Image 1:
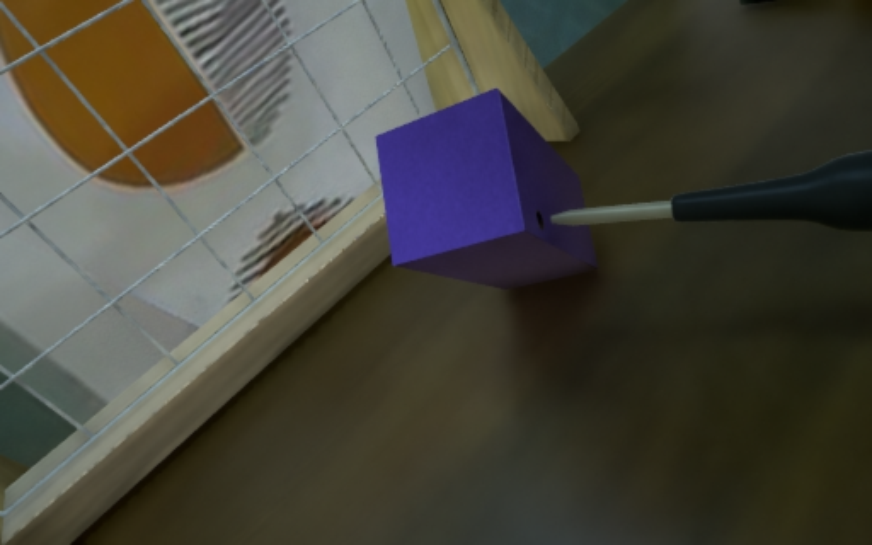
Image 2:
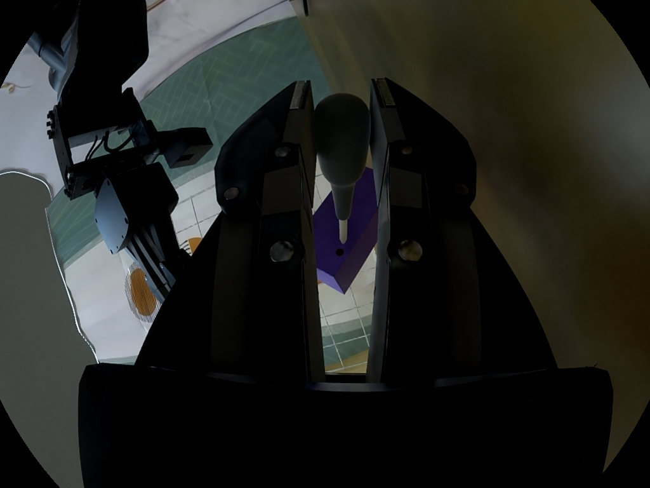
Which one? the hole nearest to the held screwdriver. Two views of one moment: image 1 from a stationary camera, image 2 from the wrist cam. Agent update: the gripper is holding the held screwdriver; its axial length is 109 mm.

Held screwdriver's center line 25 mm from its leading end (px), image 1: (637, 211)
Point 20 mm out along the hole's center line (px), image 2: (333, 238)
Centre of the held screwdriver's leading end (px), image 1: (551, 219)
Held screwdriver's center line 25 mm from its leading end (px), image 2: (343, 223)
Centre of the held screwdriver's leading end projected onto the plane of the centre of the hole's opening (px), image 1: (546, 220)
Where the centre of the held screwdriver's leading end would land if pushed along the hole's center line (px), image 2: (343, 243)
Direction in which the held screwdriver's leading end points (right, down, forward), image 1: [-0.91, 0.05, 0.41]
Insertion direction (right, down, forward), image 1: [-0.87, 0.22, 0.44]
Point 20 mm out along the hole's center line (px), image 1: (607, 201)
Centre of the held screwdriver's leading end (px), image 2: (343, 242)
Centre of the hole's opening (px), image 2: (339, 252)
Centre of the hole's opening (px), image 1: (540, 220)
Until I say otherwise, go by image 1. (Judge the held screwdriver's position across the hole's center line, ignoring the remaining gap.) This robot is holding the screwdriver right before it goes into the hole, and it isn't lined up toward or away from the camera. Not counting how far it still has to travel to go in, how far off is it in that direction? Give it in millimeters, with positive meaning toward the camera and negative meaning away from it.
-7.1 mm
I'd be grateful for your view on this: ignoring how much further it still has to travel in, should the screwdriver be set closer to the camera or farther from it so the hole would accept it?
closer
